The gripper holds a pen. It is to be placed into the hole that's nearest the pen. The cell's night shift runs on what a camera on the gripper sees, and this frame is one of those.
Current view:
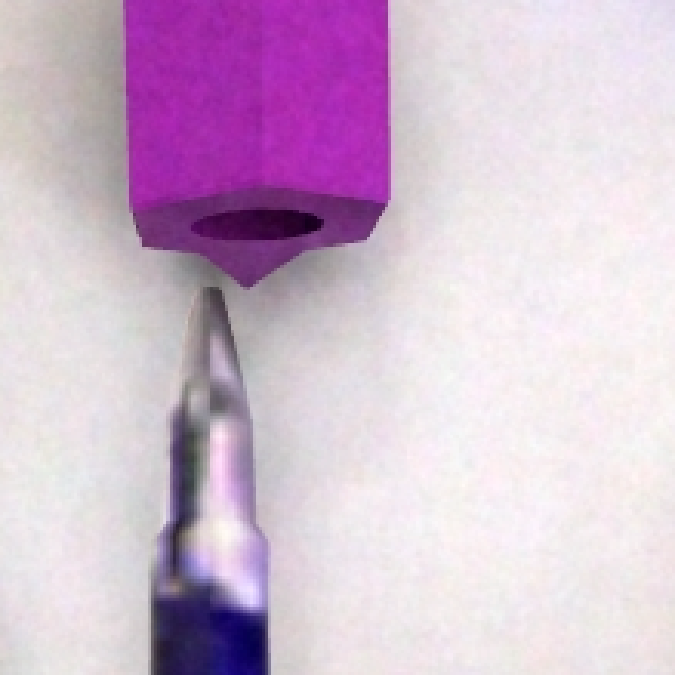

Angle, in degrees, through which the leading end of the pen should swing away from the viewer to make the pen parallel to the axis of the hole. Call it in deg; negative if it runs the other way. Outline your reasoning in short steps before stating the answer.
If it were straight, the pen would be seen about 79° from end-on
It's seen about 69° from end-on
Its back end leans 79 - 69 = 10° toward the viewer, so its leading end points away from the viewer
Answer: -10
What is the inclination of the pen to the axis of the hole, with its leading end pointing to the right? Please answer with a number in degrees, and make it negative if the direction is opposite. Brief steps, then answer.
Leading end at (207, 291)
30 mm back along its center line: (211, 581)
If it were straight, that would be at (214, 582)
The difference has a component of 1.7 px to the left
At about 9.73 px/mm, that's 1.7 / 9.73 = 0.2 mm
Its back end leans asin(0.2 / 30) = 0° that way
Answer: 0
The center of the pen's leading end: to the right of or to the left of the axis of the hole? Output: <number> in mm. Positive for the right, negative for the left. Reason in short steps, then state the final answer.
Leading end at (207, 291), hole at (256, 226)
Gap along the axis ≈ 5.8 mm
Pushed straight in, it lands at (206, 232)
Its miss has a component of 50.4 px to the left
Scale that way ≈ 9.87 px/mm
Offset = 50.4 / 9.87 = 5.1 mm
Answer: -5.1
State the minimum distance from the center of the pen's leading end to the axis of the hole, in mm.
5.4 mm
